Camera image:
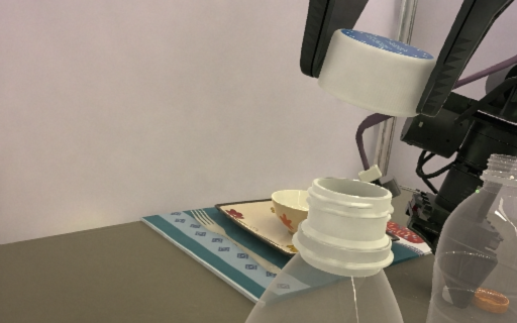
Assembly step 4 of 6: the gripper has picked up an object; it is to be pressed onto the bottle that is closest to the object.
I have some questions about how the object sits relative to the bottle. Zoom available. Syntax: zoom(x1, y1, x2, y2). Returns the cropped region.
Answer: zoom(240, 0, 480, 240)
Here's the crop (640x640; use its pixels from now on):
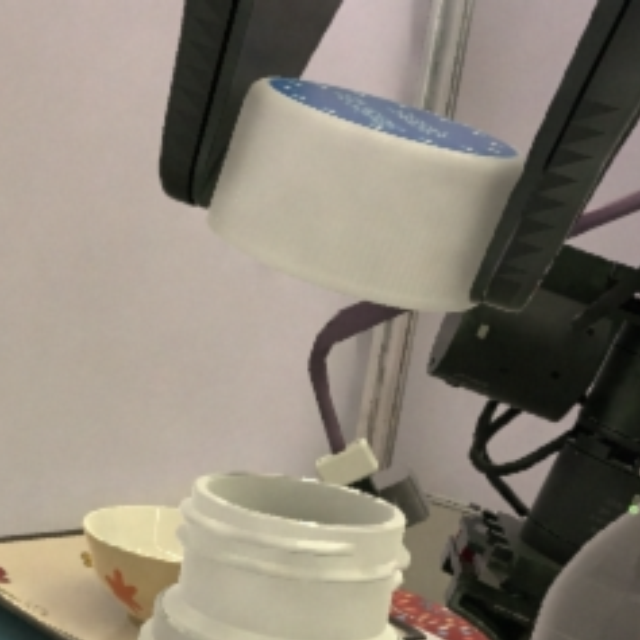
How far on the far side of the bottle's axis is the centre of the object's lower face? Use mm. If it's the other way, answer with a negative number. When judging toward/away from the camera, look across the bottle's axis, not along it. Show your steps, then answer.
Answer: Leading end at (340, 255), bottle at (298, 496)
Gap along the axis ≈ 28.7 mm
Pushed straight on, it lands at (300, 508)
Its miss has a component of 11.0 px toward the camera
Scale that way ≈ 1.99 px/mm
Offset = 11.0 / 1.99 = 5.5 mm
=> -5.5
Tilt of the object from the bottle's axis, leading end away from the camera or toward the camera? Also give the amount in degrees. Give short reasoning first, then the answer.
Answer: If it were straight, the object would be seen about 88° from end-on
It's seen about 77° from end-on
Its rear end leans 88 - 77 = 11° toward the camera, so its leading end points away from the camera
=> Away, 11 degrees
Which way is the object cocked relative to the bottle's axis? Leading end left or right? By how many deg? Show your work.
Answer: Leading end at (340, 255)
10 mm back along its center line: (372, 167)
If it were straight, that would be at (355, 162)
The difference has a component of 17.6 px right
At about 9.67 px/mm, that's 17.6 / 9.67 = 1.8 mm
Its rear end leans asin(1.8 / 10) = 10° that way, so its leading end points left
=> Left, 10 degrees
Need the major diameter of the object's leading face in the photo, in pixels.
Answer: 286 px
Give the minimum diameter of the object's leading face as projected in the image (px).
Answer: 67 px
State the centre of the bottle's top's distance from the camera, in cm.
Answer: 14.5 cm
